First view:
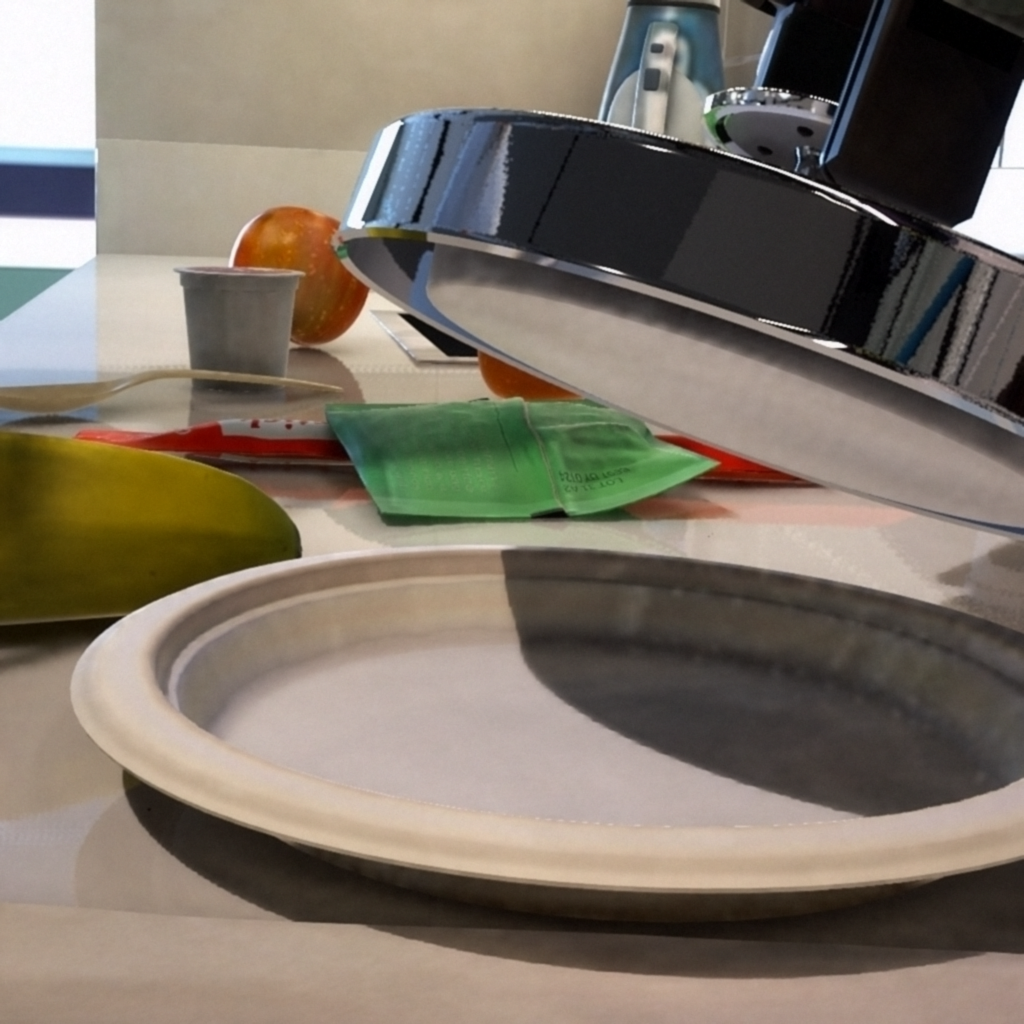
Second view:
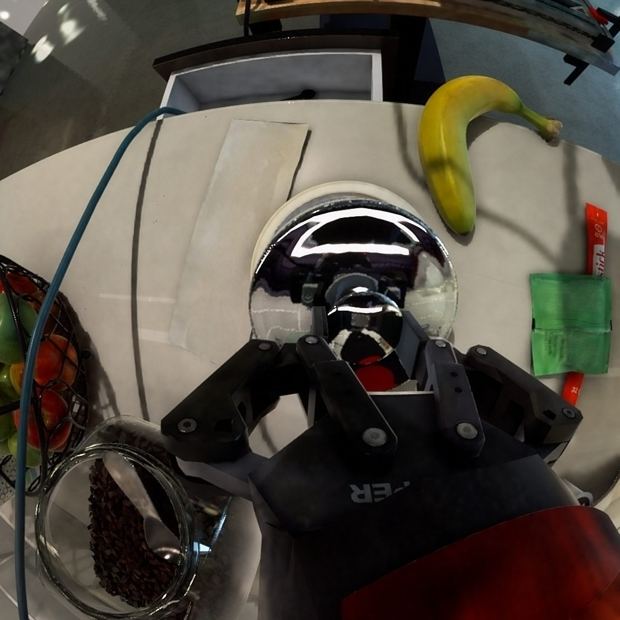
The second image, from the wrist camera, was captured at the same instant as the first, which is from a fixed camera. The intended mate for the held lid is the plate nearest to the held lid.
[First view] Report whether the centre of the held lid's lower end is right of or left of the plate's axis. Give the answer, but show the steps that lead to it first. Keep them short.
Lower end at [739, 413], plate at [604, 653]
Gap along the axis ≈ 34.7 mm
Pushed straight on, it lands at [723, 637]
Its miss has a component of 117.8 px right
Scale that way ≈ 6.71 px/mm
Offset = 117.8 / 6.71 = 17.6 mm
So: right
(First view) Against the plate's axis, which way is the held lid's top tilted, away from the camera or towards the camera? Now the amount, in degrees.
away, 15°
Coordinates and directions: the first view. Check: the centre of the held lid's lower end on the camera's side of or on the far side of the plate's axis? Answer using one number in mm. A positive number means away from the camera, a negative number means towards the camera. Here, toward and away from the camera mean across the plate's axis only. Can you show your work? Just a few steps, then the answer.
Lower end at [739, 413], plate at [604, 653]
Gap along the axis ≈ 34.7 mm
Pushed straight on, it lands at [723, 637]
Its miss has a component of 23.6 px away from the camera
Scale that way ≈ 1.81 px/mm
Offset = 23.6 / 1.81 = 13.0 mm
So: 13.0
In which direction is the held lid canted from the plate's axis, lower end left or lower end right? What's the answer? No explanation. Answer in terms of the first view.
left
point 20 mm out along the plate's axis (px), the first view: [612, 519]
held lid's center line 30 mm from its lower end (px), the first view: [808, 226]
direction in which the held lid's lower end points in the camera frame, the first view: [-0.35, 0.94, -0.03]
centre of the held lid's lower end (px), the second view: [354, 301]
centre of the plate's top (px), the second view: [346, 273]
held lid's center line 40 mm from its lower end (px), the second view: [363, 328]
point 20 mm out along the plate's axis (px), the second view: [345, 270]
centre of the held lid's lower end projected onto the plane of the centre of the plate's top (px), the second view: [354, 300]
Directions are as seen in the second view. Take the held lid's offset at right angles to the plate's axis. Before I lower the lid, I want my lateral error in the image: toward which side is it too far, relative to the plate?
The right.
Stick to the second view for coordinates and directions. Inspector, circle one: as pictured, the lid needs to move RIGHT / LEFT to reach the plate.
Left
